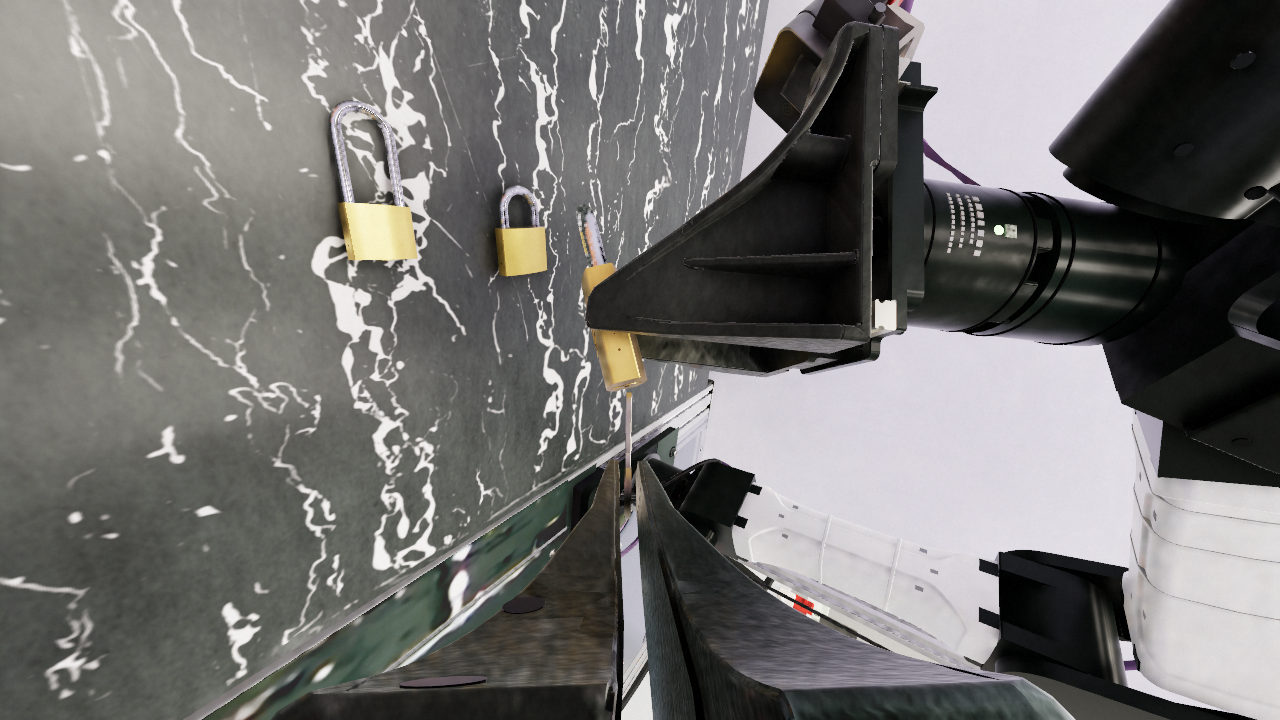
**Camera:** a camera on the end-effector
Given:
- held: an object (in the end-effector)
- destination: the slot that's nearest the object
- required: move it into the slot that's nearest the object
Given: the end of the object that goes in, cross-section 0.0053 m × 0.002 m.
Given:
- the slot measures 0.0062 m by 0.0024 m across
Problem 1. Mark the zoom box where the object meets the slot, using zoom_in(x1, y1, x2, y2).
zoom_in(560, 350, 700, 490)
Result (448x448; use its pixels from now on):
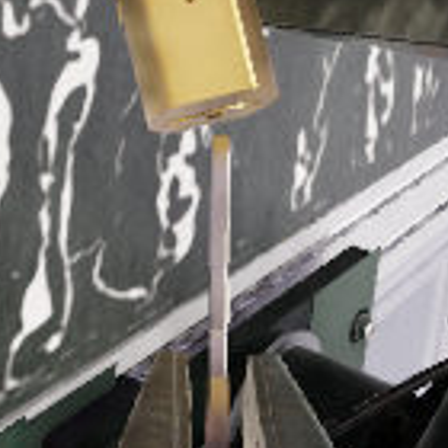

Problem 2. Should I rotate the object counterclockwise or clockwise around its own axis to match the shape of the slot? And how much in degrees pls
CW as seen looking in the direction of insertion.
Unclear from this view: probably between 5° clockwise and 26° counterclockwise. I'd look again from closer, or from another side.

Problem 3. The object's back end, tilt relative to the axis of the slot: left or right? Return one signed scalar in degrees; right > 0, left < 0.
-15

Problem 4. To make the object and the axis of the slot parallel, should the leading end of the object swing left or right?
left

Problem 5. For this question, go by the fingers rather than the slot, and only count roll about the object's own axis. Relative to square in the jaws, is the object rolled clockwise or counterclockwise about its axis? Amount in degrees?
Can't tell exactly from this view: probably between 11° clockwise and 21° counterclockwise. I'd look again from closer, or from another side.

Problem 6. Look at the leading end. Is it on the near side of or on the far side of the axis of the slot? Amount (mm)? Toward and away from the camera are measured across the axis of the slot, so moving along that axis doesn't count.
Unclear from this view: probably between 13.0 mm to the near side and 16.0 mm to the far side. A closer look or another angle would help.
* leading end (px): [221, 136]
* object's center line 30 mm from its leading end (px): [216, 421]
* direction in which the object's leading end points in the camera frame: [0.01, -0.99, 0.17]
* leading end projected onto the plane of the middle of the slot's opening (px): [214, 110]
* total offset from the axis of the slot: 9.1 mm
